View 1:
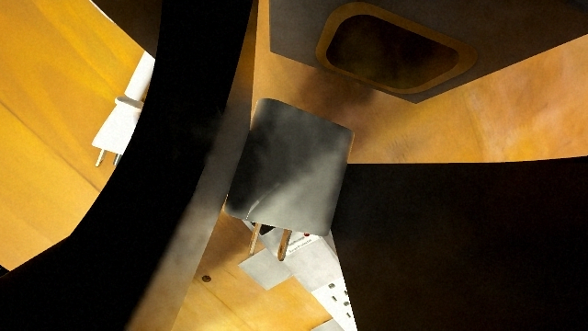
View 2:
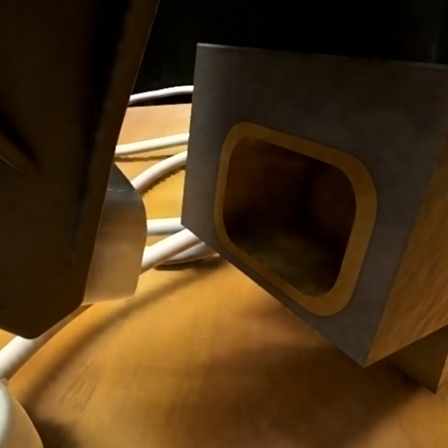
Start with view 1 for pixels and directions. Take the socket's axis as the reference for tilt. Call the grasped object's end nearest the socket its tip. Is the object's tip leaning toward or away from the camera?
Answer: It's leaning away from the camera.
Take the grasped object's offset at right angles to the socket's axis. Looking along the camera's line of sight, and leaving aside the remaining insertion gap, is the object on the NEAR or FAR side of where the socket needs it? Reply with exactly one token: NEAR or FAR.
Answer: FAR
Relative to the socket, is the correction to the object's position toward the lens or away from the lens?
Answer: Toward the lens
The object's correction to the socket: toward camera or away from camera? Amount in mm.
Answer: Toward camera, 1.4 mm.
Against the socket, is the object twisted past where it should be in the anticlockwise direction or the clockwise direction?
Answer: clockwise
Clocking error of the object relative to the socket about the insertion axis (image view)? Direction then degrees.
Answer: CW 8 deg
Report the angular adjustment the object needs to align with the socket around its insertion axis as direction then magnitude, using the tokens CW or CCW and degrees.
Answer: CCW 8
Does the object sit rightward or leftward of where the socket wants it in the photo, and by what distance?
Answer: Leftward, 25.2 mm
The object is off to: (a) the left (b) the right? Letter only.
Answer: a
